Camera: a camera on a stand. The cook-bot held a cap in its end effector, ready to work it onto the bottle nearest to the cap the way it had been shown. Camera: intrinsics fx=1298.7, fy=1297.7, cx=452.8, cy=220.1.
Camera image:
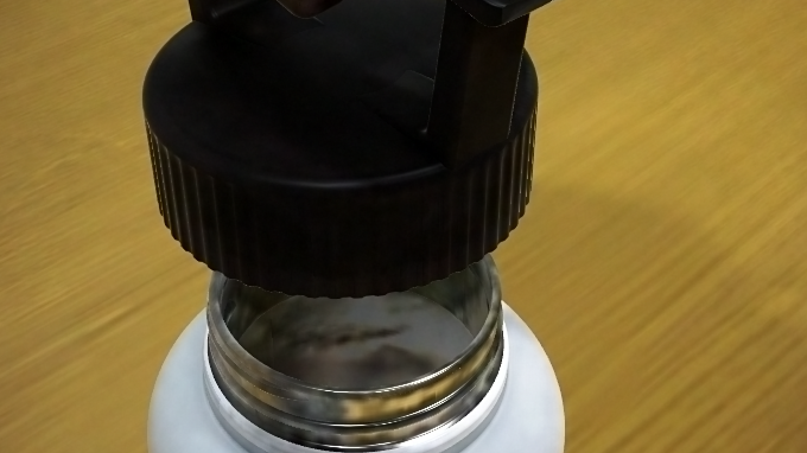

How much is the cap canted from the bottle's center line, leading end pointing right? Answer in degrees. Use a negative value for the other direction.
2
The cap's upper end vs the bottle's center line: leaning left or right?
Left
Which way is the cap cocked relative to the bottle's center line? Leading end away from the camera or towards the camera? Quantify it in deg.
3° towards
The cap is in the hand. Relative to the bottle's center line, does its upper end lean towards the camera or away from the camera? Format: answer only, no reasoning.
Away
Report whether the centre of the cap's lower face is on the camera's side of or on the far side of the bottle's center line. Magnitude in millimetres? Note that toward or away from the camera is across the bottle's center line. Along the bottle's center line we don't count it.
2.3 mm to the camera's side
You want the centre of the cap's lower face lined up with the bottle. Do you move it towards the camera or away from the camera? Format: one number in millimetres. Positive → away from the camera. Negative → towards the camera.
2.3
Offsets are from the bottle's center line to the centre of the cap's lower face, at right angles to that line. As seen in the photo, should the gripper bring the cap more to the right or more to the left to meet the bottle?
It should bring it more to the right.
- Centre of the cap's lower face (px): (346, 179)
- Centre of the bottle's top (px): (356, 283)
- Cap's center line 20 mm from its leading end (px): (342, 86)
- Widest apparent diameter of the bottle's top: 293 px
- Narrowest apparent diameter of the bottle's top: 204 px
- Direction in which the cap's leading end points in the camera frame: [-0.01, 0.79, 0.61]
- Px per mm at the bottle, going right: 5.0
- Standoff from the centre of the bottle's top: 28.6 mm
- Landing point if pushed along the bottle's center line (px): (346, 291)
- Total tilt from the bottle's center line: 4°
